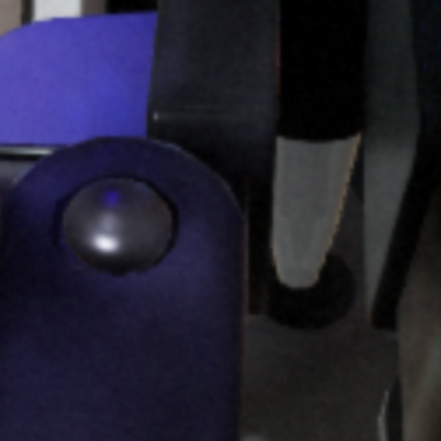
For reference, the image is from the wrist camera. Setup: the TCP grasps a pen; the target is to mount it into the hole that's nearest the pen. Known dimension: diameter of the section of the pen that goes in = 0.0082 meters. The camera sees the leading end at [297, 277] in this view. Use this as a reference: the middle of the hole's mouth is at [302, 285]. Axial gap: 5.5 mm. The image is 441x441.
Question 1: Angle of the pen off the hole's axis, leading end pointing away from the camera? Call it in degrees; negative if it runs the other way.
-18
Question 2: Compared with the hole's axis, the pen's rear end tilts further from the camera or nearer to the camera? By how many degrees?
Further, 18 degrees
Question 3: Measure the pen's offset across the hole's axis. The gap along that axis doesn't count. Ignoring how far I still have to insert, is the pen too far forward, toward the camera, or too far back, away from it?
It's too far forward.
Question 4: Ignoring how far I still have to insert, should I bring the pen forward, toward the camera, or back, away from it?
I should bring it back.
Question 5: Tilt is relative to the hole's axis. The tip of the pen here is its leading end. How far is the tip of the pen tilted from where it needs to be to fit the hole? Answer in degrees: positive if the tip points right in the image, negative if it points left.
+3°
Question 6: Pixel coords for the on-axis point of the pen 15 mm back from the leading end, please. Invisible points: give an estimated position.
[307, 137]
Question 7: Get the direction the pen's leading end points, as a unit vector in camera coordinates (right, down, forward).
[-0.02, 0.90, 0.44]
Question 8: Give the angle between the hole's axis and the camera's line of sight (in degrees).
38 degrees
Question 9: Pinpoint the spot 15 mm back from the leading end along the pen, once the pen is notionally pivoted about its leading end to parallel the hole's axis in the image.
[311, 168]
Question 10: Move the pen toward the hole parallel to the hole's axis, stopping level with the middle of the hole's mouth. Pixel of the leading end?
[293, 311]
